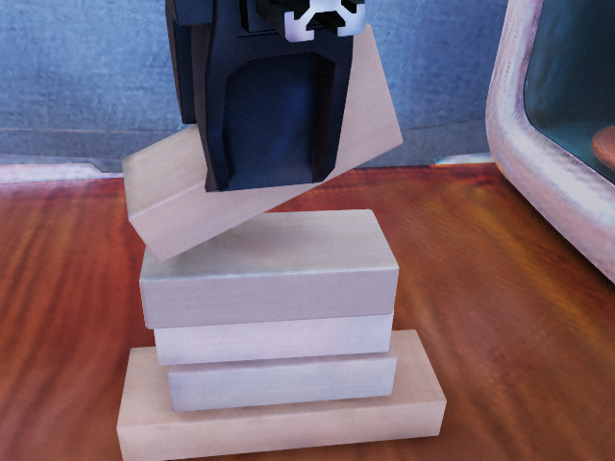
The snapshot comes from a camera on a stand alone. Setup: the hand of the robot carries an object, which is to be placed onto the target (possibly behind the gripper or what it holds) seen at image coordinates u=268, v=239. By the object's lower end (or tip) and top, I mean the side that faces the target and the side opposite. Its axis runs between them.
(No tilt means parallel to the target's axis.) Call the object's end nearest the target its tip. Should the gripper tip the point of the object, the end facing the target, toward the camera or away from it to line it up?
Toward the camera

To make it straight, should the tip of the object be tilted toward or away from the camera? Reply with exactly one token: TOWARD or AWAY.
TOWARD

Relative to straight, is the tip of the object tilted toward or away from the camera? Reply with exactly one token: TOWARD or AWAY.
AWAY

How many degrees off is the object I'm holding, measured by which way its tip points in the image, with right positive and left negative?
22°

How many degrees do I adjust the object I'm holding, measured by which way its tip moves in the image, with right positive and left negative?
-22°

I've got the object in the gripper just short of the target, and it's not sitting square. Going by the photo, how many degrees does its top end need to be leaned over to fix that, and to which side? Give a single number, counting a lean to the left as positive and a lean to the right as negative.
-22°

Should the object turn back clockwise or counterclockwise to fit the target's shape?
clockwise

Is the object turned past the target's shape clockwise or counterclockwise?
counterclockwise

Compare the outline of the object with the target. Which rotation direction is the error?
Counterclockwise

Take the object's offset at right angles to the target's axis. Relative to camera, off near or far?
Far

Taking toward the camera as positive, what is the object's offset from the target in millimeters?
-0.8 mm

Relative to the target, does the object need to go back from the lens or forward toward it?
Forward toward the lens, 0.8 mm.
